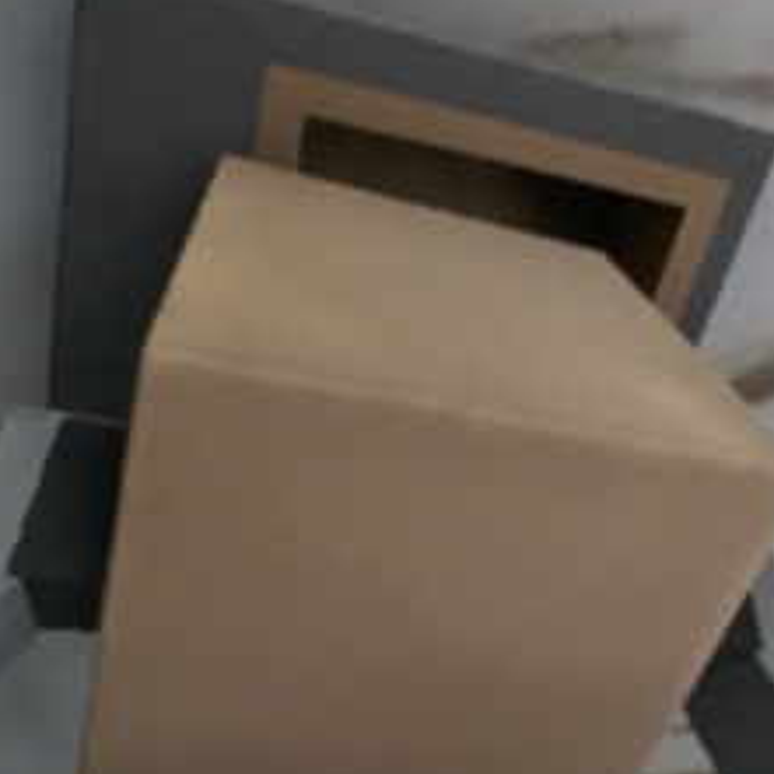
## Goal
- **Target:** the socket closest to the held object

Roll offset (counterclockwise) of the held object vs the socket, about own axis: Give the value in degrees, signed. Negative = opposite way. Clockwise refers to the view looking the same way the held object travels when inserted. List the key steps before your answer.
Across its leading end, its midline runs from (188, 338) to (543, 406)
Matched to the socket, that would run from (187, 345) to (545, 400)
So it's rolled about 2° clockwise
Answer: -2

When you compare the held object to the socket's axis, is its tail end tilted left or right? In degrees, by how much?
0°

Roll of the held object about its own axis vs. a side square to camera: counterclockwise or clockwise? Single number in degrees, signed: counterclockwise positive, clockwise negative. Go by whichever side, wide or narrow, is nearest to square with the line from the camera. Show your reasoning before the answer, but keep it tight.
Across its leading end, its midline runs from (188, 338) to (543, 406)
Square to the camera, that would run from (190, 396) to (554, 354)
So it's rolled about 20° clockwise
Answer: -20
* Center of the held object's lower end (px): (377, 374)
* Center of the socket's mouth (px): (457, 342)
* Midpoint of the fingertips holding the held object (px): (418, 479)
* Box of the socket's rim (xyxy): [238, 113, 689, 514]
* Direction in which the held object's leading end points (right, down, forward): [-0.16, -0.42, 0.89]
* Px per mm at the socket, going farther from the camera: 5.3
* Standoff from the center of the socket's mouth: 1.5 mm
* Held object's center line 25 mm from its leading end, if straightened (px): (384, 459)
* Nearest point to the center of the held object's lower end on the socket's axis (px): (458, 346)
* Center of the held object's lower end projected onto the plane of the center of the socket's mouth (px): (377, 370)
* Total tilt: 2°
